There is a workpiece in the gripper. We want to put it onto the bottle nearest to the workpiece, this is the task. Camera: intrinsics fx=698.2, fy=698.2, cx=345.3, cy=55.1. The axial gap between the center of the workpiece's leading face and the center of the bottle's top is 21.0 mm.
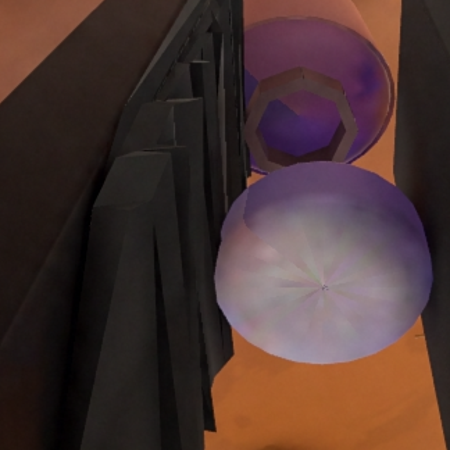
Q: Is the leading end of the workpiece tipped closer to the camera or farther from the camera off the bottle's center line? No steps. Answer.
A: Farther

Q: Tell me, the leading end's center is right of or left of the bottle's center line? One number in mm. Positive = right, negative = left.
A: 0.4

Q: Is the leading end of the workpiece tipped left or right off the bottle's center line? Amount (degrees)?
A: Right, 4.6°

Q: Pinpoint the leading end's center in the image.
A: [323, 237]

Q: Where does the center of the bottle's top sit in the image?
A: [301, 131]

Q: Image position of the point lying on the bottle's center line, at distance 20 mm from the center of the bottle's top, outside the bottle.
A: [317, 229]

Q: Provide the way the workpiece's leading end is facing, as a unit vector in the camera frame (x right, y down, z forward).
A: [-0.04, -0.28, 0.96]

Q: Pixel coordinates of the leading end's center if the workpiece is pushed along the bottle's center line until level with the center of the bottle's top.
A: [305, 133]

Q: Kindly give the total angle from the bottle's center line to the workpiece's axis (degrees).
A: 6.3°
